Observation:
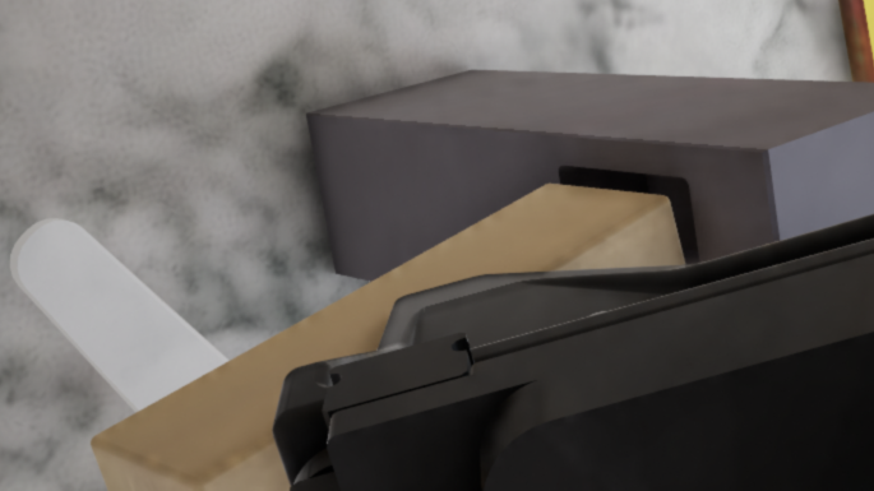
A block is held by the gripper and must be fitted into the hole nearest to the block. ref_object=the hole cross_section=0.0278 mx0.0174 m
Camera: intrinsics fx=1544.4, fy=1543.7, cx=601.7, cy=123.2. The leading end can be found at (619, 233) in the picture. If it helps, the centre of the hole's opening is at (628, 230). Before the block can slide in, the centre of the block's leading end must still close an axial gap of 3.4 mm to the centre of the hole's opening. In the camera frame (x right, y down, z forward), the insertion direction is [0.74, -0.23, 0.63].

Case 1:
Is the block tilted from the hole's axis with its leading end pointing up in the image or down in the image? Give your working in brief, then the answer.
Leading end at (619, 233)
50 mm back along its center line: (337, 405)
If it were straight, that would be at (312, 348)
The difference has a component of 62.4 px down in the image
At about 8.4 px/mm, that's 62.4 / 8.4 = 7.4 mm
Its tail end leans asin(7.4 / 50) = 9° that way, so its leading end points up in the image
Answer: Up
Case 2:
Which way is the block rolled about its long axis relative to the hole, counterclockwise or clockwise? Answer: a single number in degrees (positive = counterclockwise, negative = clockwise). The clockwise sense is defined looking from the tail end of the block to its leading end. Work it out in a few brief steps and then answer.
Across its leading end, its midline runs from (607, 186) to (630, 279)
Matched to the hole, that would run from (606, 186) to (631, 279)
So it's rolled about 1° clockwise
Answer: -1
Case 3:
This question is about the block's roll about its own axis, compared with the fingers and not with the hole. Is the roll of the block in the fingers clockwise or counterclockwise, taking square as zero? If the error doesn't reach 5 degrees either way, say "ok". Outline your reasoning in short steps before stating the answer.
Across its leading end, its midline runs from (607, 186) to (630, 279)
Square in the fingers, that would run from (606, 186) to (631, 279)
So it's rolled about 0°
Answer: ok
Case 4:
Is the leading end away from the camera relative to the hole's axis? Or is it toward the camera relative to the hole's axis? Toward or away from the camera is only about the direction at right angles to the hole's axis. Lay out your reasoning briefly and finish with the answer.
Leading end at (619, 233), hole at (628, 230)
Gap along the axis ≈ 3.4 mm
Pushed straight in, it lands at (636, 226)
Its miss has a component of 9.0 px toward the camera
Scale that way ≈ 4.43 px/mm
Offset = 9.0 / 4.43 = 2.0 mm
Answer: Toward
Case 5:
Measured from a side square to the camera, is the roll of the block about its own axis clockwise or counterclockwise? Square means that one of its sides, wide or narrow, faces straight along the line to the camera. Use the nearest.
Clockwise
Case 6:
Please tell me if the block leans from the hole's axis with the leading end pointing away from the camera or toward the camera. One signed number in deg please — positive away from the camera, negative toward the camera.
0
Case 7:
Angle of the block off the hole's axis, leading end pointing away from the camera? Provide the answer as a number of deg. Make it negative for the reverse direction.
0
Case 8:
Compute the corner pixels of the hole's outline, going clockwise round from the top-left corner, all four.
(557, 164), (688, 178), (705, 300), (574, 276)
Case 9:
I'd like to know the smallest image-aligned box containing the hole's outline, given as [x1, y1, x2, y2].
[557, 164, 705, 300]
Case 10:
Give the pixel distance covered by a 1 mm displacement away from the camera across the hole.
4.4
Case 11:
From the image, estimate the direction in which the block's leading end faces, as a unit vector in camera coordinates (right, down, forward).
[0.68, -0.37, 0.63]
